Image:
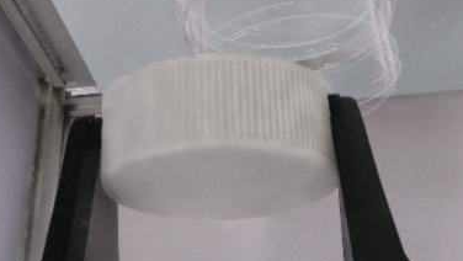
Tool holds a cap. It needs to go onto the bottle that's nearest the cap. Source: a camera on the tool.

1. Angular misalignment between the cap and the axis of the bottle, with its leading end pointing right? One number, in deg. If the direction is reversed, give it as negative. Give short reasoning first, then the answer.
Leading end at [217, 105]
10 mm back along its center line: [219, 156]
If it were straight, that would be at [219, 155]
The difference has a component of 0.8 px left
At about 5.58 px/mm, that's 0.8 / 5.58 = 0.1 mm
Its rear end leans asin(0.1 / 10) = 1° that way, so its leading end points right
Answer: 1

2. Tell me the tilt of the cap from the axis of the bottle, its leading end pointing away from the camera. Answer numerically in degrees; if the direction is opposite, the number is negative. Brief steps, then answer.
Leading end at [217, 105]
10 mm back along its center line: [219, 156]
If it were straight, that would be at [219, 155]
The difference has a component of 1.2 px away from the camera
At about 2.27 px/mm, that's 1.2 / 2.27 = 0.5 mm
Its rear end leans asin(0.5 / 10) = 3° that way, so its leading end points toward the camera
Answer: -3

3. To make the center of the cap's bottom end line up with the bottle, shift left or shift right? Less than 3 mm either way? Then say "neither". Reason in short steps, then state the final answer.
Leading end at [217, 105], bottle at [295, 91]
Gap along the axis ≈ 2.2 mm
Pushed straight on, it lands at [216, 94]
Its miss has a component of 78.7 px left
Scale that way ≈ 5.32 px/mm
Offset = 78.7 / 5.32 = 14.8 mm
Answer: Right
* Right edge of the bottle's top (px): [396, 84]
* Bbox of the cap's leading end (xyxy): [102, 51, 332, 146]
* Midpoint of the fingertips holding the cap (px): [221, 144]
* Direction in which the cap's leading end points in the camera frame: [-0.01, -0.83, 0.56]
